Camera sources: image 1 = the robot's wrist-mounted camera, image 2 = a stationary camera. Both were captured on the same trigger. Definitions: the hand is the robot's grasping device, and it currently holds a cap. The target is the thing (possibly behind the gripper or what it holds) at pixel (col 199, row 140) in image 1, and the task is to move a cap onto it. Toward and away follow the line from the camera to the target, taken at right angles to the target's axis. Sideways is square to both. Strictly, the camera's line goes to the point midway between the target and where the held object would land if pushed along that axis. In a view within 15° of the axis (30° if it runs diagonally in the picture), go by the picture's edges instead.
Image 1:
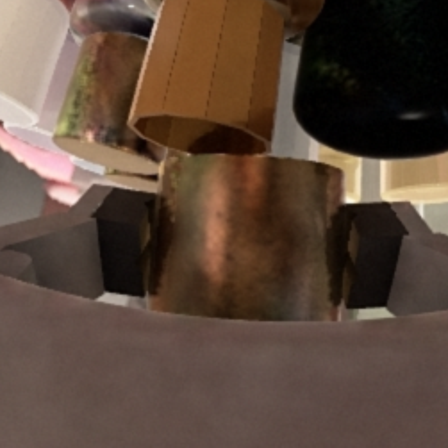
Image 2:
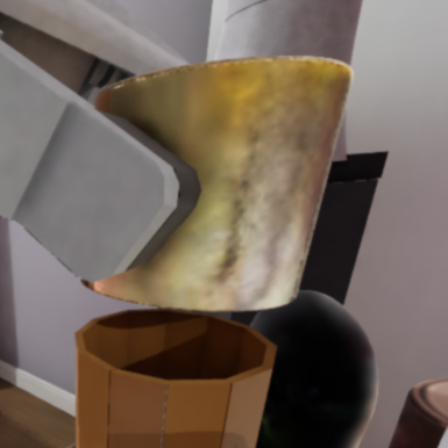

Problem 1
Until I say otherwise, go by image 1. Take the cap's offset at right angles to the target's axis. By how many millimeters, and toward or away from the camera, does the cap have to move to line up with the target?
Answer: 4.2 mm away from the camera.
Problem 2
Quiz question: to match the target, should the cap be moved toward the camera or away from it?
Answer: Away from it
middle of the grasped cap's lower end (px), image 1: (252, 173)
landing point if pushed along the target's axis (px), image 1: (256, 143)
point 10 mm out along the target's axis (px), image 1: (192, 182)
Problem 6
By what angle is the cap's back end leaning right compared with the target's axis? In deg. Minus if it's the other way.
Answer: 3
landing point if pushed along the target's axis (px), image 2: (174, 314)
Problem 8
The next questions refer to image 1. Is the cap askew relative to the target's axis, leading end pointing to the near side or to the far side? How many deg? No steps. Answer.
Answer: 2° to the near side
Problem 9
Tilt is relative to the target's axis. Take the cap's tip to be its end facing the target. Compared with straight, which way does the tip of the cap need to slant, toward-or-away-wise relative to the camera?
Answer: Away from the camera
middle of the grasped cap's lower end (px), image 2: (178, 283)
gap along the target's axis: 6.9 mm
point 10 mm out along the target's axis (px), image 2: (172, 286)
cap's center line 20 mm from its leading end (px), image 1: (247, 264)
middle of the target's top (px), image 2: (167, 338)
